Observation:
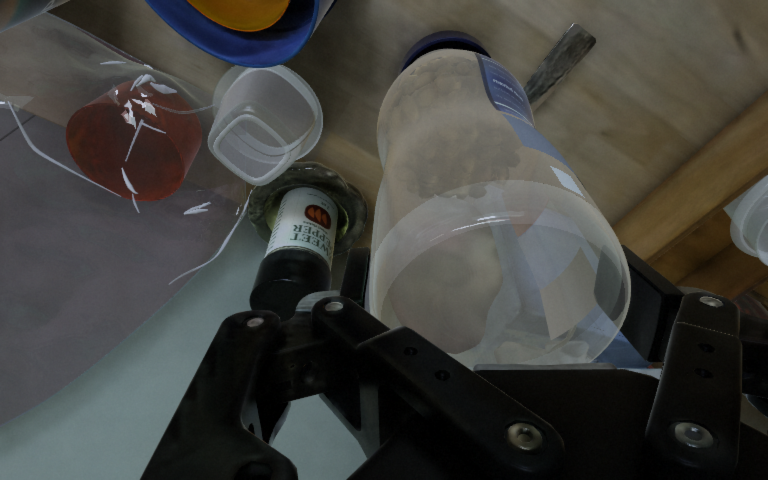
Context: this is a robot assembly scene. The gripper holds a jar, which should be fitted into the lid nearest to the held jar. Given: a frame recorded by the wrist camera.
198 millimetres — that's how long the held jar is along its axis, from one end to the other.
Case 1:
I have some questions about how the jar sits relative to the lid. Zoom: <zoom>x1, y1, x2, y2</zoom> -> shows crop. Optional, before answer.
<zoom>210, 0, 620, 410</zoom>
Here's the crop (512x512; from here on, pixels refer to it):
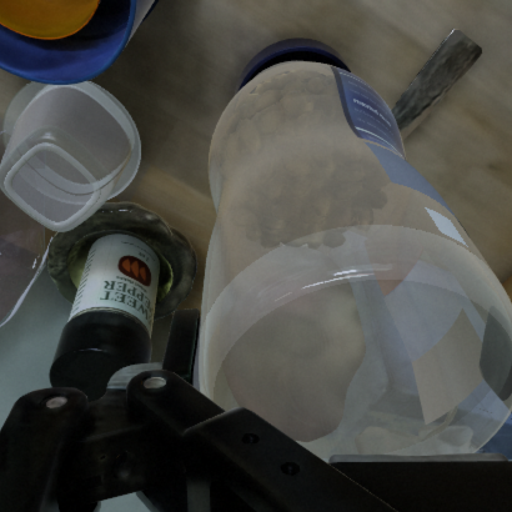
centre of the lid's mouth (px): (296, 112)
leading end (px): (292, 122)
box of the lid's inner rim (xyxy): [237, 50, 356, 166]
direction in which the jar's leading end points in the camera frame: [0.02, -0.61, 0.79]
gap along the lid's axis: 0.0089 m
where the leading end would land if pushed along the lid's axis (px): (290, 115)
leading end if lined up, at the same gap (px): (297, 119)
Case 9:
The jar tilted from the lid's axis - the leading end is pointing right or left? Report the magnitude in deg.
left, 1 deg
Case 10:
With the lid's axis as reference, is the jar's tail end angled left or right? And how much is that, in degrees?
right, 1 deg
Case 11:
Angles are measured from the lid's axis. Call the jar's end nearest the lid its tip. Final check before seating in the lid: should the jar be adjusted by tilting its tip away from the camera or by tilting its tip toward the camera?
It should be adjusted by tilting its tip 3° toward the camera.
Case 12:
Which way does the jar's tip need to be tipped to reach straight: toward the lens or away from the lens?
Toward the lens, by 3°.
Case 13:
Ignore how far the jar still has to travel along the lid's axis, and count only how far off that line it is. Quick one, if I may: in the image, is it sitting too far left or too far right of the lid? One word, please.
left
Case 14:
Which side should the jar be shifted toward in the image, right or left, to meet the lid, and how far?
Right, 3.2 mm
